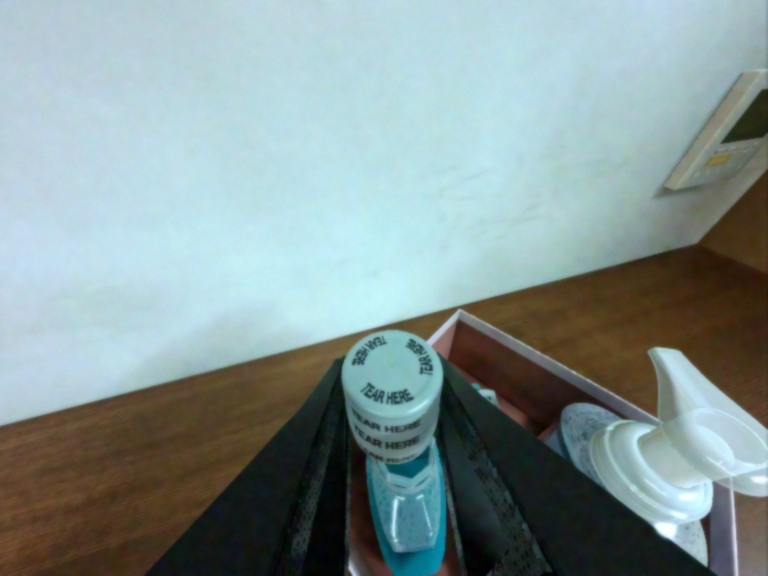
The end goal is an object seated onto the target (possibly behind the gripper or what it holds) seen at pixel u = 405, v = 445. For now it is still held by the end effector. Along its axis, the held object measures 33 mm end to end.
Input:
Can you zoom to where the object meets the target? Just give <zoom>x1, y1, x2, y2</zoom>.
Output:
<zoom>290, 320, 500, 530</zoom>
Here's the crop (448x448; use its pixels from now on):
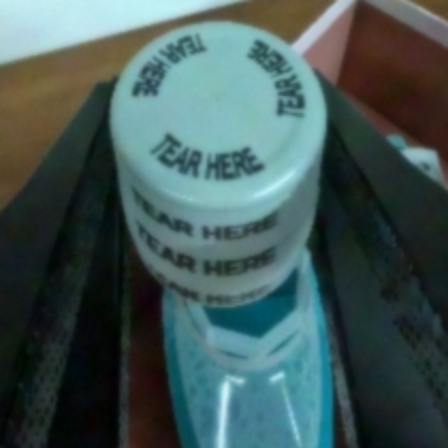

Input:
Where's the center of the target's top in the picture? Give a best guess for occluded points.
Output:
(245,266)

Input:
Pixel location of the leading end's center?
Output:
(219,206)

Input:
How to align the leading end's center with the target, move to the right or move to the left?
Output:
Right

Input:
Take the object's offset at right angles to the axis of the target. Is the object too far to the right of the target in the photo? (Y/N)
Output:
N

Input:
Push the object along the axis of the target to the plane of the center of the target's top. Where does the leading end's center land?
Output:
(220,245)

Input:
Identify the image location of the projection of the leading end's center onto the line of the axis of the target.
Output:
(248,229)

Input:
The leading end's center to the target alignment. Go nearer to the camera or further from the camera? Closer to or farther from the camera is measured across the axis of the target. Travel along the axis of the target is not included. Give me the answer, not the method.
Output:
Nearer

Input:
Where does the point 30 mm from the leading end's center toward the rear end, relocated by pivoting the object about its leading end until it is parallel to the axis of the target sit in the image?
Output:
(217,123)

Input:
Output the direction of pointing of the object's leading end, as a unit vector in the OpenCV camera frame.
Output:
[0.03, 0.80, 0.60]

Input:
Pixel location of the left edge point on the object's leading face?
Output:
(132,201)

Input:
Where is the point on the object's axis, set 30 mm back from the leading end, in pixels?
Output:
(217,107)

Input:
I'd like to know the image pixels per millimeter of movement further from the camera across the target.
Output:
5.7

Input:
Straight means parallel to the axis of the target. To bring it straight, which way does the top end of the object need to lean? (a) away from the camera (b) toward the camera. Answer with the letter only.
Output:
b

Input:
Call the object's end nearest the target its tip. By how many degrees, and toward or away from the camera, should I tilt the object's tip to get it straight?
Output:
5 degrees, away from the camera.

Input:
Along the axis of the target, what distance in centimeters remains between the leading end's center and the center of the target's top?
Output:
2.02 cm
